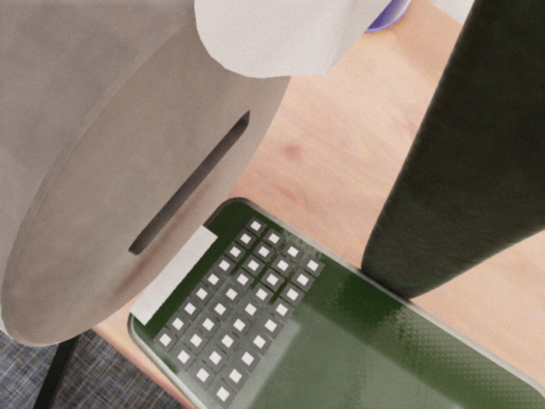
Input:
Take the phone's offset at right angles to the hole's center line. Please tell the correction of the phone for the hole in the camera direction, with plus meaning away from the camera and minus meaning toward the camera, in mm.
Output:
-9.7 mm
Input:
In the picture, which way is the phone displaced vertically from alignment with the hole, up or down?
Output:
Down
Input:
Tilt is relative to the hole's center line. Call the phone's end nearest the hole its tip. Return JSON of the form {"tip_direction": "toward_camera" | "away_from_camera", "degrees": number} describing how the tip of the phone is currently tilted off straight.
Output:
{"tip_direction": "away_from_camera", "degrees": 15}
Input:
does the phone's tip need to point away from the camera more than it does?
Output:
no
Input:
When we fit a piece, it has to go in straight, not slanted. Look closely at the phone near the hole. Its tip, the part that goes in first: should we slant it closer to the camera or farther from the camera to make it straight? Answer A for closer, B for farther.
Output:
A
